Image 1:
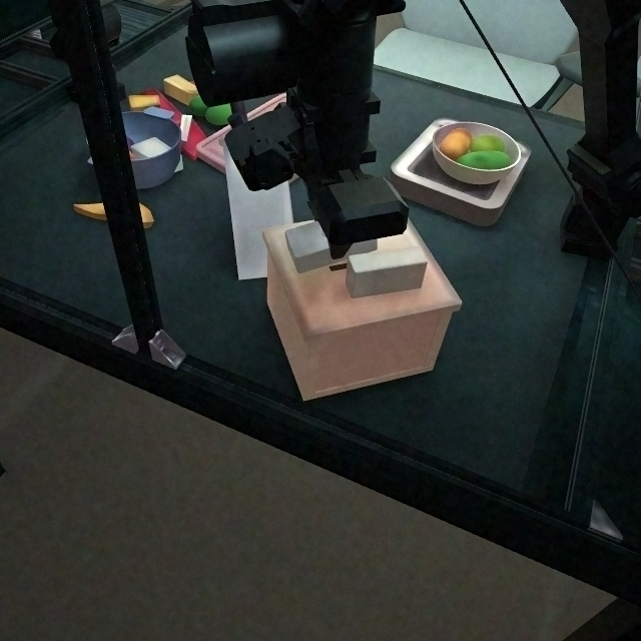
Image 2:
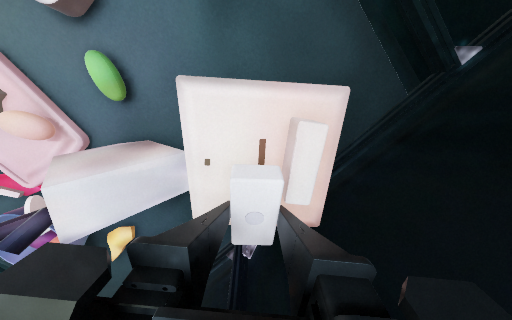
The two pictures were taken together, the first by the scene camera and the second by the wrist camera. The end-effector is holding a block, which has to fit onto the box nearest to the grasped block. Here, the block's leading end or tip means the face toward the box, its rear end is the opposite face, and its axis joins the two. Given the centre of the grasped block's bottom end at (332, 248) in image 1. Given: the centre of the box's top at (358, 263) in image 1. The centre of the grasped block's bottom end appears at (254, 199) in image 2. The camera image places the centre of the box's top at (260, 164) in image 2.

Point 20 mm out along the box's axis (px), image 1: (360, 247)
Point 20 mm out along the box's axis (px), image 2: (261, 173)
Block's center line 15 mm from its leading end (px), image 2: (254, 211)
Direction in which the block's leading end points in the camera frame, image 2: [-0.03, -0.50, 0.86]
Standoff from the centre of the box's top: 20.3 mm
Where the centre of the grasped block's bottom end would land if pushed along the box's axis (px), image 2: (253, 188)
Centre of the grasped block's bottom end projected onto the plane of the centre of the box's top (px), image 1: (330, 264)
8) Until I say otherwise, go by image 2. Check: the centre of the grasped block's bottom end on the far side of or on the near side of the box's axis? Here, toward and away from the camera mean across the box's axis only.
Far side
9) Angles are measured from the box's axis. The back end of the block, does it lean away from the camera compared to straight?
Yes
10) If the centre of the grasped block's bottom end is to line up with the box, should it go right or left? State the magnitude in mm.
8.4 mm right
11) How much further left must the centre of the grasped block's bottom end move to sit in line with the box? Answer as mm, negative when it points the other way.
-8.4
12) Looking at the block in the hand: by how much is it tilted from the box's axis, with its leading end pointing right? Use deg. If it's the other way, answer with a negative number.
1
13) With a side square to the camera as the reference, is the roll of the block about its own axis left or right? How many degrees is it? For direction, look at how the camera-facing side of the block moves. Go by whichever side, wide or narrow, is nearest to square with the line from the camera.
4 degrees right
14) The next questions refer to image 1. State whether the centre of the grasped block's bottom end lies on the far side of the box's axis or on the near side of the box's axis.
Near side
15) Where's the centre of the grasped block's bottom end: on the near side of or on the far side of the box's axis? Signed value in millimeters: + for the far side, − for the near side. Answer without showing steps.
-6.5
